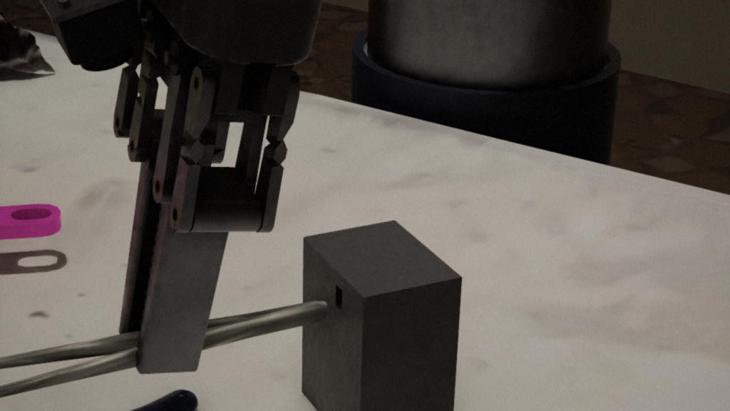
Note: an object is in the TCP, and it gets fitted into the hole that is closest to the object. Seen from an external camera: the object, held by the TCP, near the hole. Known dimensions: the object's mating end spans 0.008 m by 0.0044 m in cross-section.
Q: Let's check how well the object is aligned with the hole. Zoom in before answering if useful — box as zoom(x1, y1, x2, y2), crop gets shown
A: zoom(270, 250, 370, 350)
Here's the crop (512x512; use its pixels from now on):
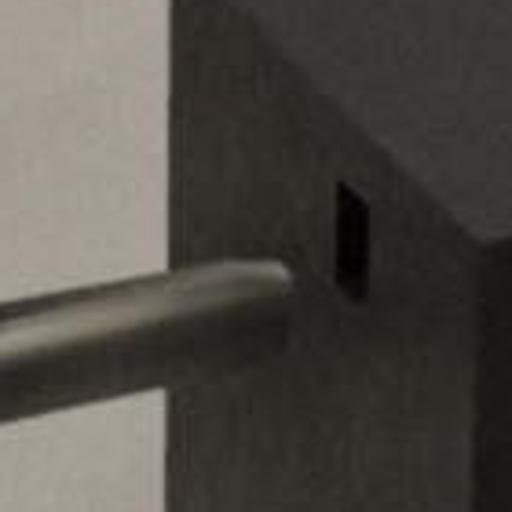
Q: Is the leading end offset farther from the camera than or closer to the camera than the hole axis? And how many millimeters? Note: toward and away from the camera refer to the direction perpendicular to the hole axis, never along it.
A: 6.6 mm farther
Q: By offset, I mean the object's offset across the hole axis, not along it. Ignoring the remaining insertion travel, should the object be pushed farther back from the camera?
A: No.
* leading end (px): [284, 304]
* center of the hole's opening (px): [352, 246]
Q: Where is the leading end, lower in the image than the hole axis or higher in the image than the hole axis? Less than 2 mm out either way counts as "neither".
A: lower
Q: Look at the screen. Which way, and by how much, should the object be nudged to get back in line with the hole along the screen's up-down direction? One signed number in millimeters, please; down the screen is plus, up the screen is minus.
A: -3.1 mm
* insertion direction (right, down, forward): [0.90, -0.16, 0.41]
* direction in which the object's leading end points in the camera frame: [0.90, -0.16, 0.40]
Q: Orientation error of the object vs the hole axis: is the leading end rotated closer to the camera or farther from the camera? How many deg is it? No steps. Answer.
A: 1° closer
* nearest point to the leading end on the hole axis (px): [309, 255]
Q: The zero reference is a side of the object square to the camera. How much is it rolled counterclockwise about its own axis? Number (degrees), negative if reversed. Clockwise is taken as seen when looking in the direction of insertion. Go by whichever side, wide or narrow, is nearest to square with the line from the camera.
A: -35
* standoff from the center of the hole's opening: 3.3 mm
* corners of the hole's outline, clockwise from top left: [337, 176], [369, 208], [366, 317], [335, 284]
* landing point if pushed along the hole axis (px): [326, 296]
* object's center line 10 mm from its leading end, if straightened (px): [158, 331]
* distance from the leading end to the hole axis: 7.3 mm
